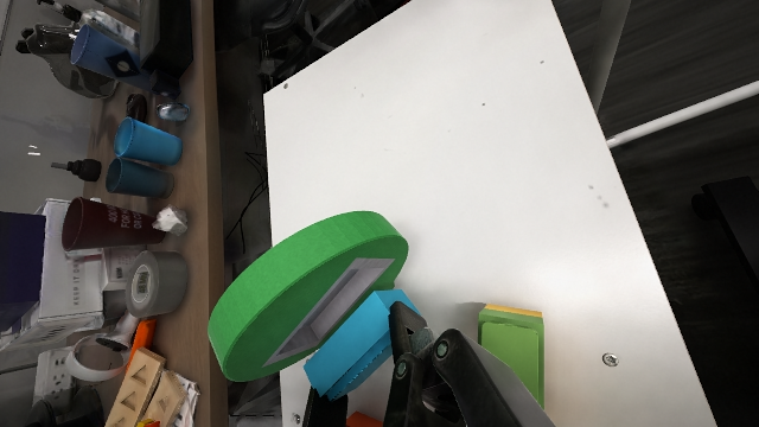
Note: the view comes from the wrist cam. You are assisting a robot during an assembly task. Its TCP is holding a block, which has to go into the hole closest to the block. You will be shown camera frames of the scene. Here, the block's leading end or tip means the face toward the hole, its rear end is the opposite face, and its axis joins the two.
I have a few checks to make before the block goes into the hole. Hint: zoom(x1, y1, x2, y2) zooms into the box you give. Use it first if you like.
zoom(230, 210, 440, 420)
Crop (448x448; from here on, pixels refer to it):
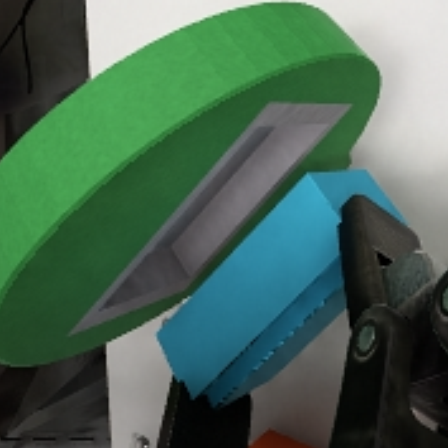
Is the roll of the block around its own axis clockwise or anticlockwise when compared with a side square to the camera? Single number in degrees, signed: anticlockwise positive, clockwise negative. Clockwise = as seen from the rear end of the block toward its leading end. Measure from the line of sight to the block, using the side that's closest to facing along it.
34
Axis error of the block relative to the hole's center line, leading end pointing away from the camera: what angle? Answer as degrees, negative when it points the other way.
3
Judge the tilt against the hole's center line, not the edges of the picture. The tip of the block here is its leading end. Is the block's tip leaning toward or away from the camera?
It's leaning away from the camera.
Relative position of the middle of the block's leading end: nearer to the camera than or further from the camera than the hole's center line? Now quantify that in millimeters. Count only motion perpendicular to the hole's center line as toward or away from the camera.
Can't tell exactly from this view: somewhere between 0.0 mm and 10.0 mm further. I'd look again from closer, or from another side.
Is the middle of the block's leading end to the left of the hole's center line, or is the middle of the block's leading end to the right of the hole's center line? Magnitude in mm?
4.4 mm right
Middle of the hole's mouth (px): (219, 212)
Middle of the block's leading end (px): (264, 248)
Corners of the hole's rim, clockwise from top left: (258, 126), (329, 123), (190, 277), (96, 312)
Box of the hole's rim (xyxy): [96, 123, 329, 312]
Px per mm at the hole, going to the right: 3.8
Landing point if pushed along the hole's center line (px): (235, 207)
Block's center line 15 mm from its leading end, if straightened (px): (296, 295)
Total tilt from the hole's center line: 4 degrees
